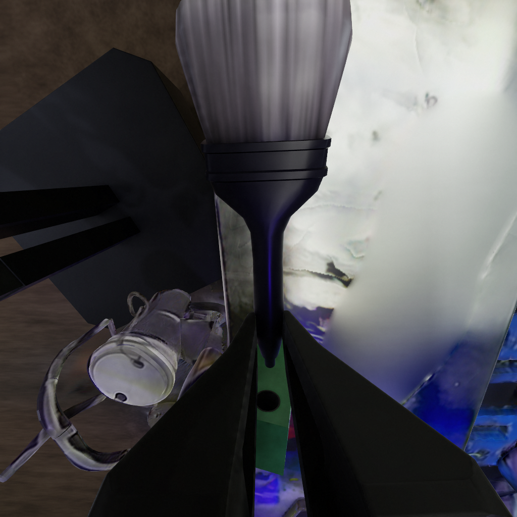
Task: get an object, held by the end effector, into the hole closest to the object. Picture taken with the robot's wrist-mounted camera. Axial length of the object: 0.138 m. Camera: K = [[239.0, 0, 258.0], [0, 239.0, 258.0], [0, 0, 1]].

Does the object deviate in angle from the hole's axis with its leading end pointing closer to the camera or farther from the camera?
Farther

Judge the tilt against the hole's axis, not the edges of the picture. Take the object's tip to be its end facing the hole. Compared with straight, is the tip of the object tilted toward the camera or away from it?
The tip is tilted 16.2° away from the camera.
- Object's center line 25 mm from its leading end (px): (269, 333)
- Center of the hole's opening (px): (267, 400)

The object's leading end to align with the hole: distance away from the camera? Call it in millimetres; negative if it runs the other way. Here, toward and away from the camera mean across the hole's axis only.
+0.2
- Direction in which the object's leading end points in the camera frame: [0.04, 0.82, 0.58]

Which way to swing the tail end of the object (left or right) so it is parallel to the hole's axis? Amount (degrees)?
2.7° right

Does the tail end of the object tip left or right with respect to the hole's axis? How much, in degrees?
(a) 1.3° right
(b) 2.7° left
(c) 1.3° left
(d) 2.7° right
b
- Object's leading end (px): (270, 363)
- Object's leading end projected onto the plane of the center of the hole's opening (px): (267, 400)
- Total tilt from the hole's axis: 16.4°
